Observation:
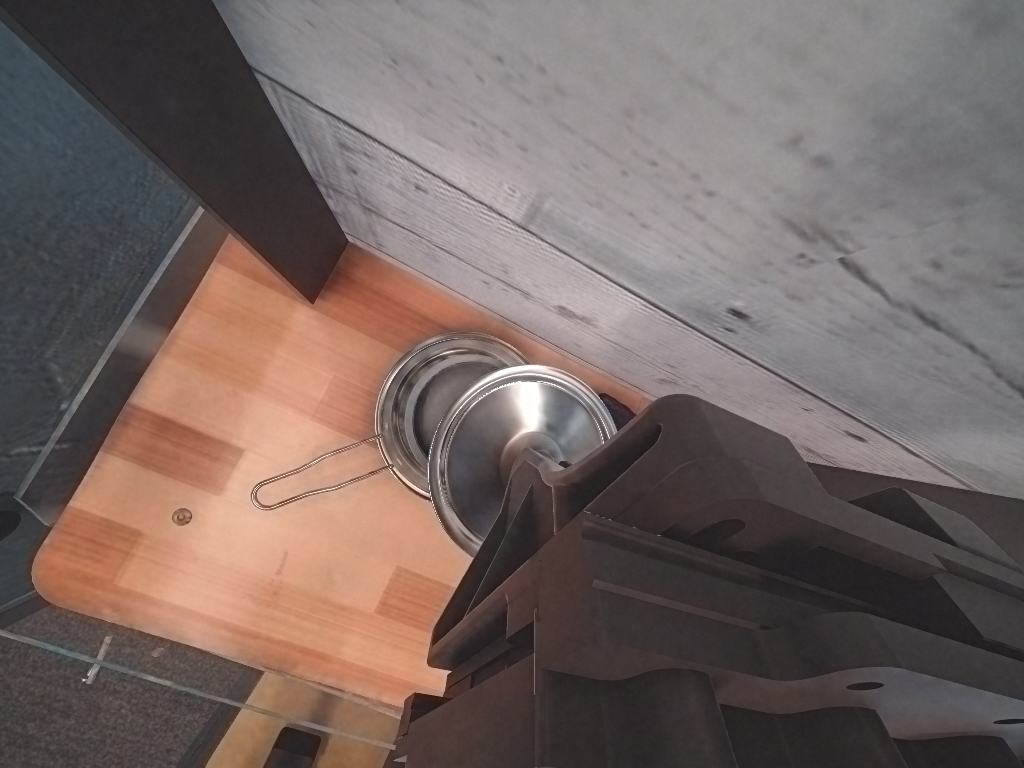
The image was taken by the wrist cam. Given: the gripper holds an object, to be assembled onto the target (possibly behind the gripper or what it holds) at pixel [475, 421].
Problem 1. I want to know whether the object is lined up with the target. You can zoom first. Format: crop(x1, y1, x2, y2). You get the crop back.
crop(350, 300, 710, 660)
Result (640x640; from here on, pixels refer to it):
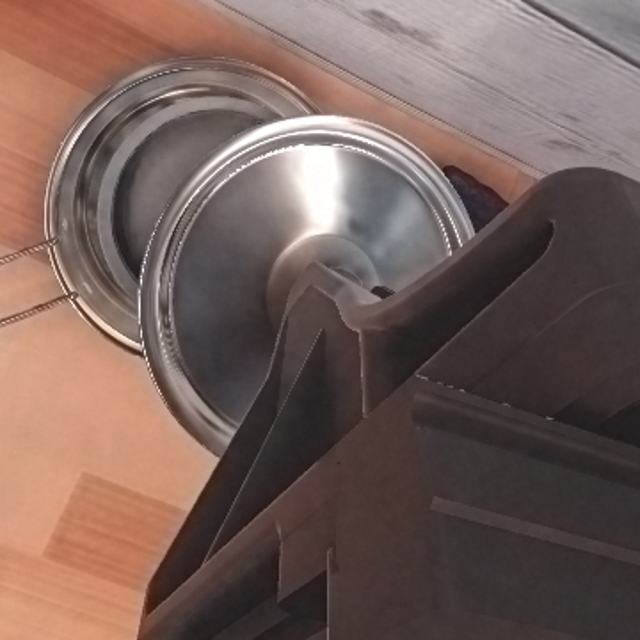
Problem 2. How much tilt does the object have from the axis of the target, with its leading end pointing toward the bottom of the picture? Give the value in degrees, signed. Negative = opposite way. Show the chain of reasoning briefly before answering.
Leading end at [319, 292]
10 mm back along its center line: [332, 299]
If it were straight, that would be at [329, 299]
The difference has a component of 0.3 px toward the top of the picture
At about 3.96 px/mm, that's 0.3 / 3.96 = 0.1 mm
Its rear end leans asin(0.1 / 10) = 1° that way, so its leading end points toward the bottom of the picture
=> 1
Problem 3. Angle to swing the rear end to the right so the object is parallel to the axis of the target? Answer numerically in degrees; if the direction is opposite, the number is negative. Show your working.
Leading end at [319, 292]
10 mm back along its center line: [332, 299]
If it were straight, that would be at [329, 299]
The difference has a component of 2.5 px to the right
At about 3.8 px/mm, that's 2.5 / 3.8 = 0.7 mm
Its rear end leans asin(0.7 / 10) = 4° that way, so its leading end points to the left
=> -4
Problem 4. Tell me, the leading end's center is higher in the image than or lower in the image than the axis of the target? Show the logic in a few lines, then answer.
Leading end at [319, 292], target at [223, 216]
Gap along the axis ≈ 8.6 mm
Pushed straight on, it lands at [312, 286]
Its miss has a component of 72.1 px toward the bottom of the picture
Scale that way ≈ 3.59 px/mm
Offset = 72.1 / 3.59 = 20.1 mm
=> Lower
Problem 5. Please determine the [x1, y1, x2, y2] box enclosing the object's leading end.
[162, 137, 458, 451]
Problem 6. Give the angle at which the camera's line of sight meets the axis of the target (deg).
7°
